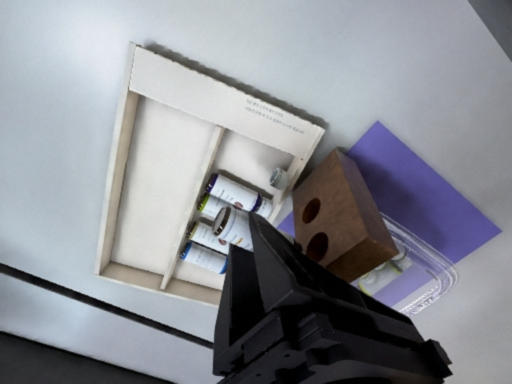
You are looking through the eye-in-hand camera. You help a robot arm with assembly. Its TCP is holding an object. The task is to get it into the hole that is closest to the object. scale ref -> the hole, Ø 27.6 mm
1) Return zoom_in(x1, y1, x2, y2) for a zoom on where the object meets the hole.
zoom_in(160, 180, 360, 380)
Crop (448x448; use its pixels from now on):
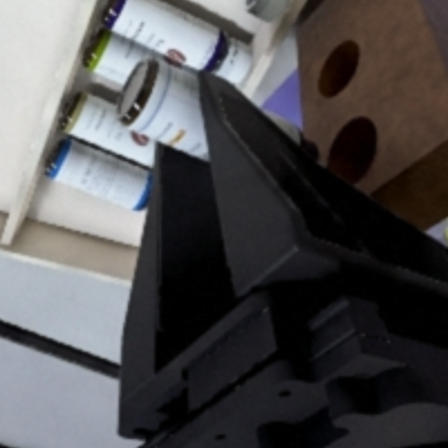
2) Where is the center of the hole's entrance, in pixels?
[351, 151]
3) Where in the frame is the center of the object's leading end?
[303, 164]
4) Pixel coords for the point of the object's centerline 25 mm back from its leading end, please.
[246, 139]
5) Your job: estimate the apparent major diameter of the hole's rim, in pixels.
76 px
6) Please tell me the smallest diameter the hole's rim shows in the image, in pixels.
44 px
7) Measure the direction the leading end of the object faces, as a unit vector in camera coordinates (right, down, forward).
[0.83, 0.43, 0.34]
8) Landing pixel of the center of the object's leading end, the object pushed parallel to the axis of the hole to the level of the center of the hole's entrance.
[334, 178]
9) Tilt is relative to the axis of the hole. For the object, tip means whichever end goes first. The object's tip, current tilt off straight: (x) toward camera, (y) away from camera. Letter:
y
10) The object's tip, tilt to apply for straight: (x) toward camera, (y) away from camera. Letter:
x
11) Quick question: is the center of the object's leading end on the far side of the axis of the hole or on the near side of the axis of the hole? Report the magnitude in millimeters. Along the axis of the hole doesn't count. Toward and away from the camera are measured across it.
far side, 3.1 mm
